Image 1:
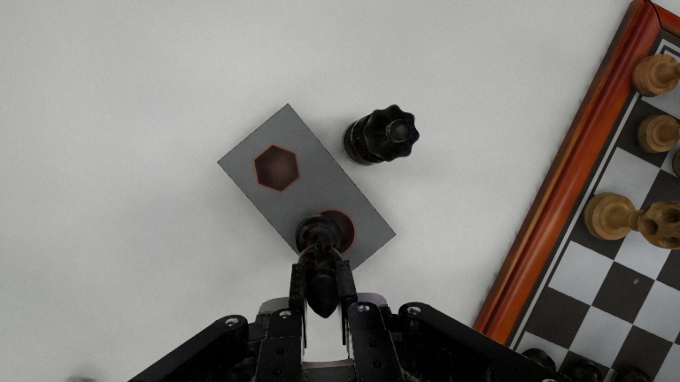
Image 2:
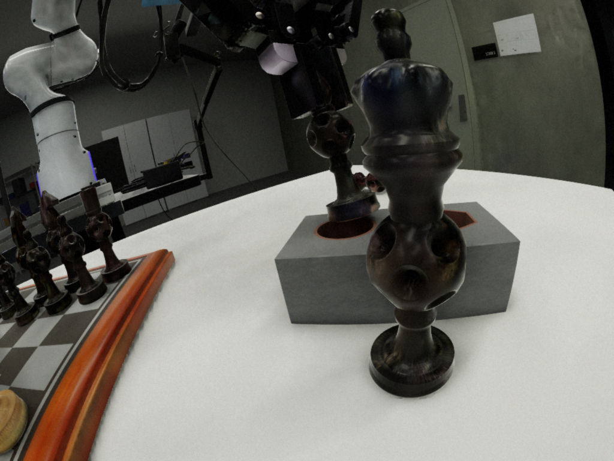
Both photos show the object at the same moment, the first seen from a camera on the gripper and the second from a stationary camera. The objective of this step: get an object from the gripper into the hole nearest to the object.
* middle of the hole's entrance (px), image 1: (331, 233)
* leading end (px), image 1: (318, 235)
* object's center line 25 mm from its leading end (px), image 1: (318, 252)
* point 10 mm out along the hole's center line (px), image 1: (332, 236)
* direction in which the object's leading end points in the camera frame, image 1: [-0.07, -0.27, 0.96]
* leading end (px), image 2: (354, 214)
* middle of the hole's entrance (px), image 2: (345, 227)
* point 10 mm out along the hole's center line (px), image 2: (342, 209)
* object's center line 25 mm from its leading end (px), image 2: (342, 170)
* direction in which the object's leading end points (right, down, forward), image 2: [0.29, 0.94, 0.19]
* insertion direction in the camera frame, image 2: [0.17, 0.92, 0.34]
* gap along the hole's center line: 4.4 mm
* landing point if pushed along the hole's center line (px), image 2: (355, 221)
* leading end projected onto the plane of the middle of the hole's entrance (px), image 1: (318, 234)
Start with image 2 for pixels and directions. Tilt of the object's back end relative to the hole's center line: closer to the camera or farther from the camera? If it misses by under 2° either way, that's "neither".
farther
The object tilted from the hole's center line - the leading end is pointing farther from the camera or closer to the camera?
closer
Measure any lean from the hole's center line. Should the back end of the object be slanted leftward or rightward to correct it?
It should be slanted rightward.
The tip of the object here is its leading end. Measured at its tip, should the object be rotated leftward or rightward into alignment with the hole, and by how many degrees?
Leftward, 8°
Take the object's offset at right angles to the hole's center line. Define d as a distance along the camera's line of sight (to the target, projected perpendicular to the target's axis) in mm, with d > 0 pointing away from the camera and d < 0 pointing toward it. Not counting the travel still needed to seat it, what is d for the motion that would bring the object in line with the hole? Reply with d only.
-6.6
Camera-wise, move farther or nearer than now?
Nearer
